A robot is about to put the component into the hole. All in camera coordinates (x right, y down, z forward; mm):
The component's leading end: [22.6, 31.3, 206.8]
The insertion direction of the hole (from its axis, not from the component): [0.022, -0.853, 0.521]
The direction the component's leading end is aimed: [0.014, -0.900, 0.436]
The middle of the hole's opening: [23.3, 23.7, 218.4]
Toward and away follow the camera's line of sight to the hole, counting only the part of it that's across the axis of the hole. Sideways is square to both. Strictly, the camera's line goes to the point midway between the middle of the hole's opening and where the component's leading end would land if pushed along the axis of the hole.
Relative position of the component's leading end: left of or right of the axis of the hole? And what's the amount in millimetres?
0.2 mm right
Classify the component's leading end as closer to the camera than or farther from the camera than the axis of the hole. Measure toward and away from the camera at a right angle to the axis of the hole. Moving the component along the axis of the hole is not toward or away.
Closer
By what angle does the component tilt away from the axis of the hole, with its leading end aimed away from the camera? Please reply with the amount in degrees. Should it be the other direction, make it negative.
-6
